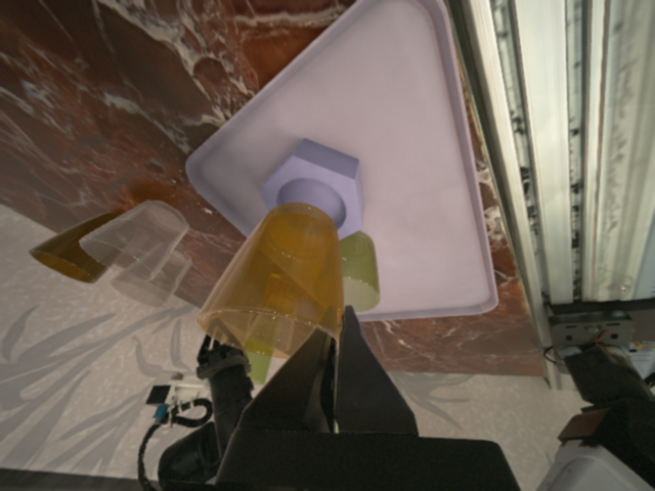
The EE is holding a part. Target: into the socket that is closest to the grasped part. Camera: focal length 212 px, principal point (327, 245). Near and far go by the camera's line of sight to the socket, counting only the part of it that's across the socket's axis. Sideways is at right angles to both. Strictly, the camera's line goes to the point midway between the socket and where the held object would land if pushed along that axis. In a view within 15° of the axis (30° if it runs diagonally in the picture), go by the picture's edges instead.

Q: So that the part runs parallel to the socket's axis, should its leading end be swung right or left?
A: right
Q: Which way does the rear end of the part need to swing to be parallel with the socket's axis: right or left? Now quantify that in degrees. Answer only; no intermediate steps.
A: left, 6 degrees
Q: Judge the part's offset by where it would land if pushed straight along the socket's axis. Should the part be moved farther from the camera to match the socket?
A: Yes
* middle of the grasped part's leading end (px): (301, 229)
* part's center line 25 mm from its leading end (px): (295, 251)
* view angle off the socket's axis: 41 degrees
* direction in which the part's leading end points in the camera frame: [0.10, -0.75, 0.65]
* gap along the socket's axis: 30.7 mm
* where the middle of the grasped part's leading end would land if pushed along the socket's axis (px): (310, 207)
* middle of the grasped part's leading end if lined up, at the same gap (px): (302, 231)
